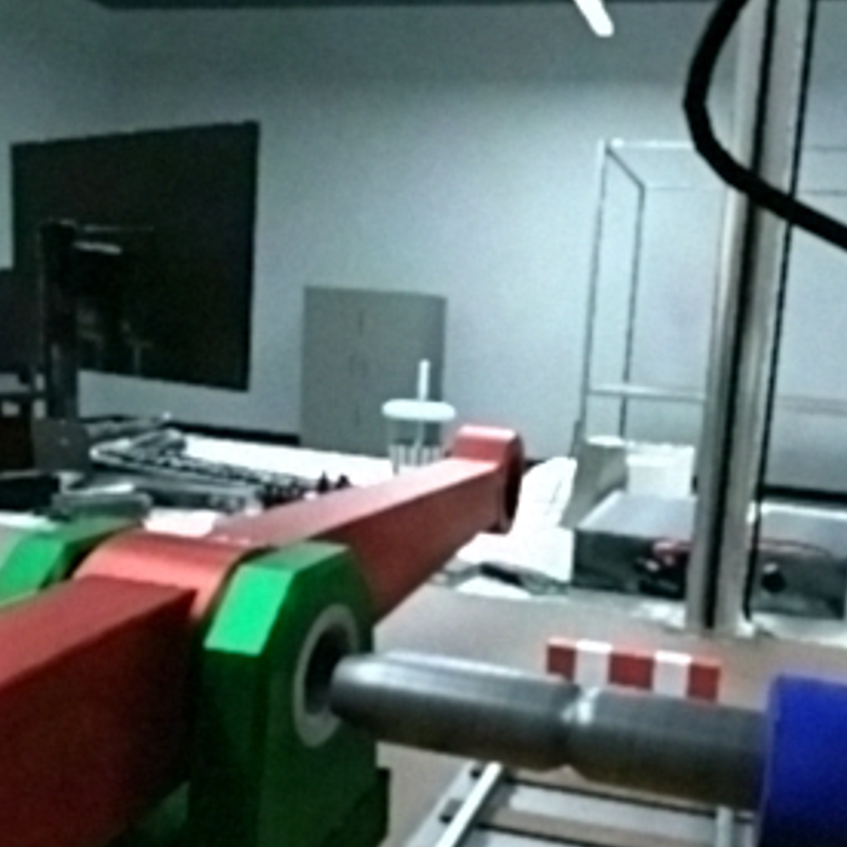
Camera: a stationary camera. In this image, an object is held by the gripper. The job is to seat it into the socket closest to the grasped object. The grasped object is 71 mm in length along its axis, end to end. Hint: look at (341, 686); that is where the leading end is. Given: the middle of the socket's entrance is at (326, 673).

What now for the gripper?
Shift the object 1 mm up in the image and 8 mm away from the camera. Then push it straight in.
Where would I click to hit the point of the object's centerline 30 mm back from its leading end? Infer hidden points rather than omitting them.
(742, 759)
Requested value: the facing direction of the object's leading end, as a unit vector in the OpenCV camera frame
[-0.98, -0.13, 0.17]
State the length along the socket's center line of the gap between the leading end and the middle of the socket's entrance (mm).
5 mm
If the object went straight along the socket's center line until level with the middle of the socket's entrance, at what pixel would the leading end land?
(280, 676)
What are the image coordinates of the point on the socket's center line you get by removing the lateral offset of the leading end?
(382, 682)
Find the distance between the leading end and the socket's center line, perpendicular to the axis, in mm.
8 mm
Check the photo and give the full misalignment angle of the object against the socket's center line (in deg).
1.4°
